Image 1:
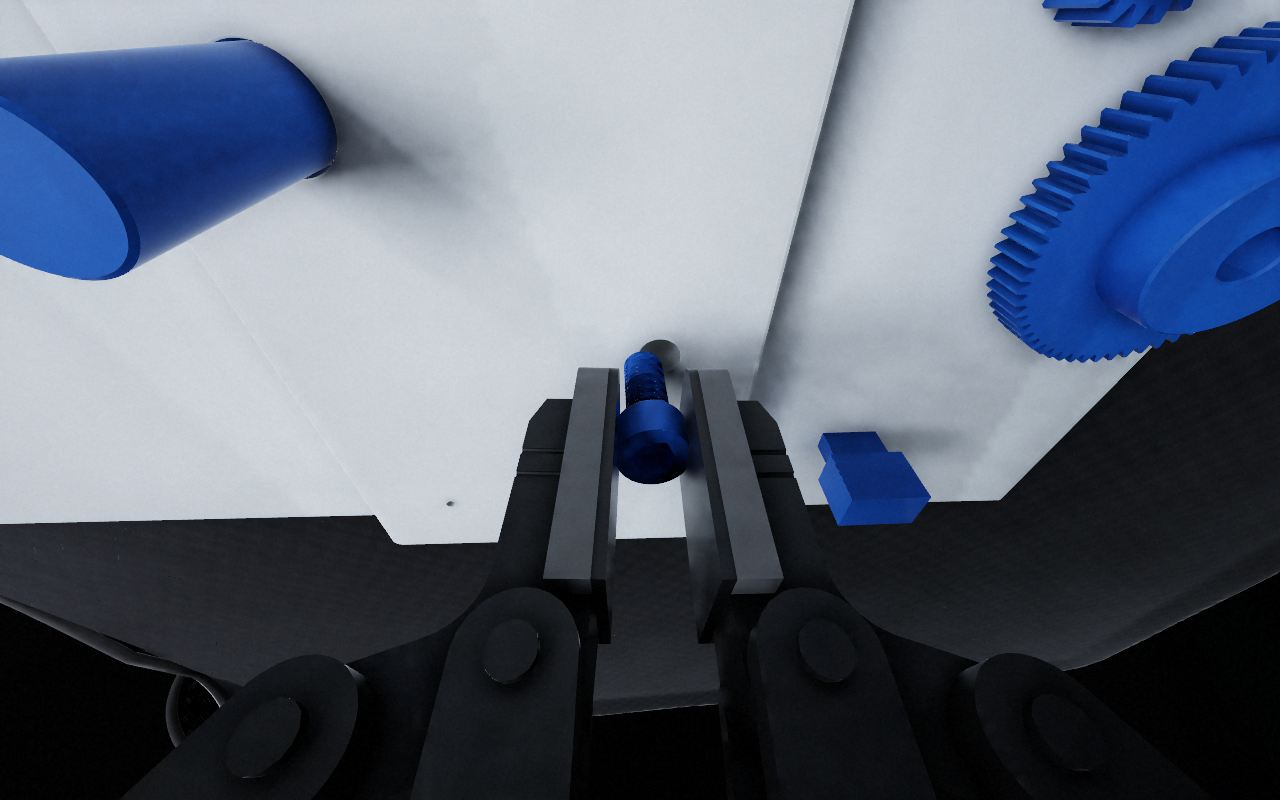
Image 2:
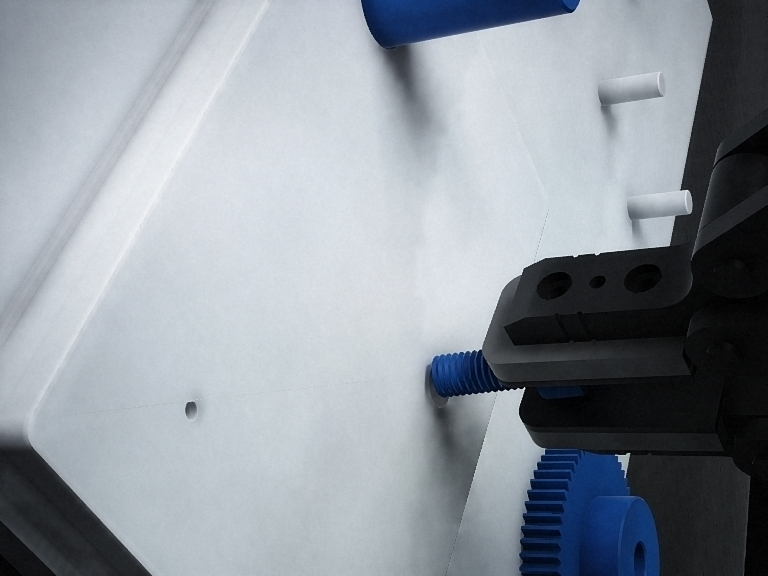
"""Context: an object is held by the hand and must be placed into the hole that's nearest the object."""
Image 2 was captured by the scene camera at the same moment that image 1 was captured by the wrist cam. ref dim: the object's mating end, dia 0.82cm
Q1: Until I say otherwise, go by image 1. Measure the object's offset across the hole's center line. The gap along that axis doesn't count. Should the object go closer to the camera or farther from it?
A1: Closer
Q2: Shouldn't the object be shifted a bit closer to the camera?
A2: Yes
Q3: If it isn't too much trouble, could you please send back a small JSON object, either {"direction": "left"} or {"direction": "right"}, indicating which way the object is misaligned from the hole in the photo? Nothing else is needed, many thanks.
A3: {"direction": "left"}
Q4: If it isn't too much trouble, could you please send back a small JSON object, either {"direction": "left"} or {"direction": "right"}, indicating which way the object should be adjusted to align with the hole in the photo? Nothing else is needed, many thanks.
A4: {"direction": "right"}
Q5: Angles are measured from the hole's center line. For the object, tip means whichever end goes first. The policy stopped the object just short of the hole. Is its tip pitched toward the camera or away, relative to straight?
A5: Its tip is pitched away from the camera.
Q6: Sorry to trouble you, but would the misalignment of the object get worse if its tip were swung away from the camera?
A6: Yes
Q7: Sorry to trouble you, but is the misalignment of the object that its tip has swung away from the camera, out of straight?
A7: Yes
